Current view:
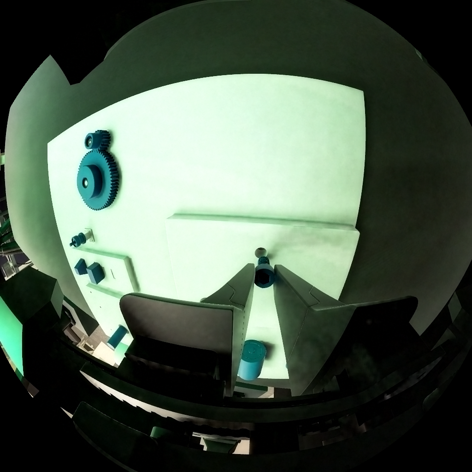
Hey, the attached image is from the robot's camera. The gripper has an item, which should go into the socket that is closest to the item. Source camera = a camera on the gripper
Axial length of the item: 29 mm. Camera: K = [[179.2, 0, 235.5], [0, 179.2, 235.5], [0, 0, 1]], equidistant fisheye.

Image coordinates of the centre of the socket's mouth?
[261, 253]
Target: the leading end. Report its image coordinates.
[263, 261]
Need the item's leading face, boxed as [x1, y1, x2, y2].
[257, 255, 269, 266]
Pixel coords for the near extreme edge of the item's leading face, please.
[263, 255]
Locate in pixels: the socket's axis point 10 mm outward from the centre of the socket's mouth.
[260, 260]
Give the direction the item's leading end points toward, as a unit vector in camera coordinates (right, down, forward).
[0.14, -0.23, 0.96]
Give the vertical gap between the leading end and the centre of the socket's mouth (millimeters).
4
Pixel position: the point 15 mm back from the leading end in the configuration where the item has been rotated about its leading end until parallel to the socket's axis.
[263, 272]
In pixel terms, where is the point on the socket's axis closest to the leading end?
[260, 255]
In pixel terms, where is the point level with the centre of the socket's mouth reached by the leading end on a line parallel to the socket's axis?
[263, 258]
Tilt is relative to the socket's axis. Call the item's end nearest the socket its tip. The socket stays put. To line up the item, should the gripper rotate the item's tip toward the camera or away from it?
Rotate the tip 9° toward the camera.
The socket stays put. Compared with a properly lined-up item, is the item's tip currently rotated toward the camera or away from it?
The tip is rotated 9° away from the camera.
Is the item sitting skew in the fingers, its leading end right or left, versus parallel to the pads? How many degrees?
4° right
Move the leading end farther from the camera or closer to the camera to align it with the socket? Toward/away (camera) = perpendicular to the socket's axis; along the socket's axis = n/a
closer
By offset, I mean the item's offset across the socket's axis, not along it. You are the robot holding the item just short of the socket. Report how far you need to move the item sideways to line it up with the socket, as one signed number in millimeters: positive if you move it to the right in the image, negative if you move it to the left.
-2 mm
